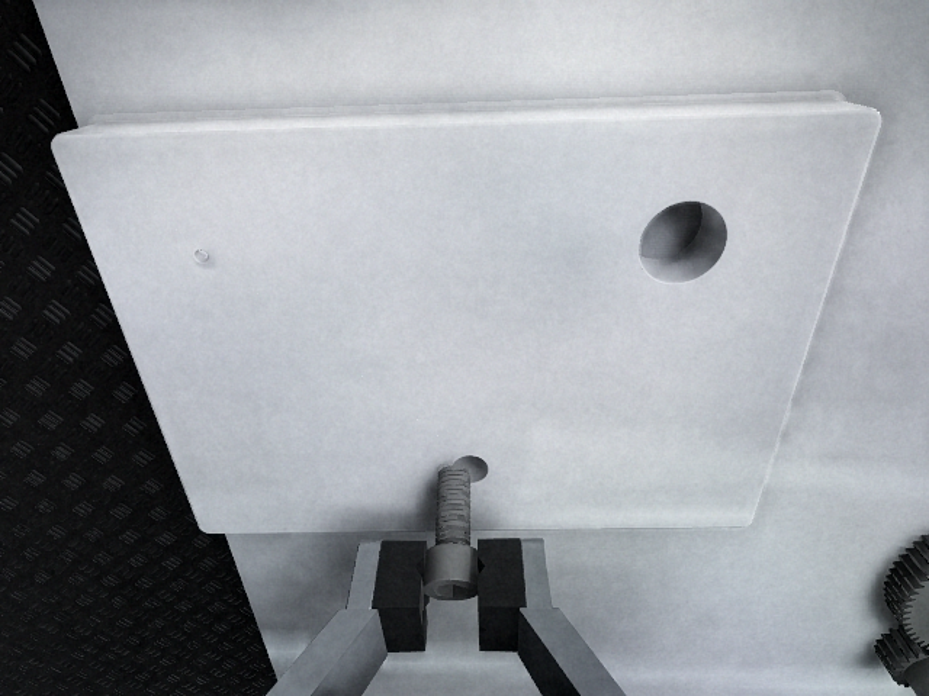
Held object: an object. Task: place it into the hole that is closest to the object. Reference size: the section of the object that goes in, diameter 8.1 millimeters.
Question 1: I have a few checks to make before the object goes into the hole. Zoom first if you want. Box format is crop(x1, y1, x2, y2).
crop(400, 430, 570, 600)
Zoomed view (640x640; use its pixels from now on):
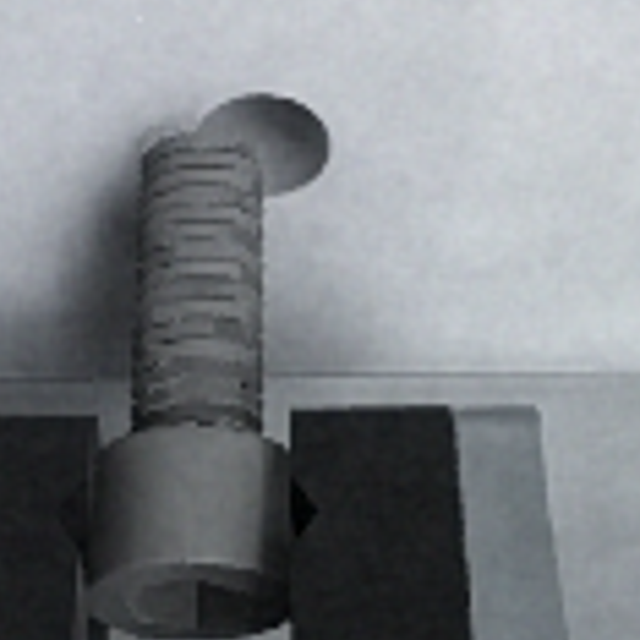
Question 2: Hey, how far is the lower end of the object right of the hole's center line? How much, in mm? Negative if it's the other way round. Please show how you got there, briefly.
Leading end at (202, 165), hole at (261, 148)
Gap along the axis ≈ 1.9 mm
Pushed straight in, it lands at (203, 144)
Its miss has a component of 58.1 px left
Scale that way ≈ 14.93 px/mm
Offset = 58.1 / 14.93 = 3.9 mm
Answer: -3.9
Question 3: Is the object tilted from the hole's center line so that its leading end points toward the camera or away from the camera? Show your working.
If it were straight, the object would be seen about 43° from end-on
It's seen about 60° from end-on
Its rear end leans 60 - 43 = 17° away from the camera, so its leading end points toward the camera
Answer: toward
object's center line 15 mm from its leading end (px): (197, 382)
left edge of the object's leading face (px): (139, 164)
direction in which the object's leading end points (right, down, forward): [0.01, -0.73, 0.68]
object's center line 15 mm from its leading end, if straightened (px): (194, 340)
